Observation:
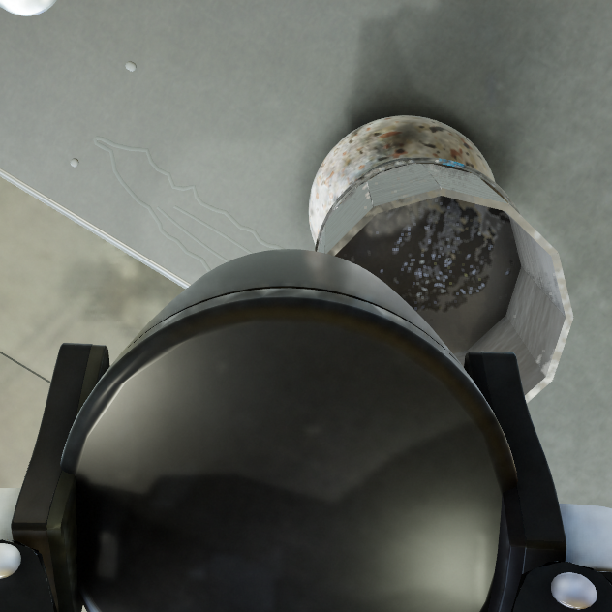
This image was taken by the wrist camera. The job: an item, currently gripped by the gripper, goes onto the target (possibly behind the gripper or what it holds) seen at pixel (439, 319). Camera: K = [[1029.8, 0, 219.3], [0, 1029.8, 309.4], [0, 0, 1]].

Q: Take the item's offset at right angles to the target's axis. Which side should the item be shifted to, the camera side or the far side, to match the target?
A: The camera side, 4 mm.
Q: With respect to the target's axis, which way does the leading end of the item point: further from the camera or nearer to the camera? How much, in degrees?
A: 1.7° nearer
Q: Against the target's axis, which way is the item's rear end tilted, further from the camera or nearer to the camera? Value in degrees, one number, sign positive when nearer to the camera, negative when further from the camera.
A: -1.7
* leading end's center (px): (288, 388)
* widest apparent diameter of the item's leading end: 289 px
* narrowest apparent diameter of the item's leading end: 270 px
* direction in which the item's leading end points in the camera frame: [0.06, -0.27, 0.96]
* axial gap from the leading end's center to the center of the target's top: 22 mm
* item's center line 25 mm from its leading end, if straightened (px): (280, 441)
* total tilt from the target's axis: 3.1°
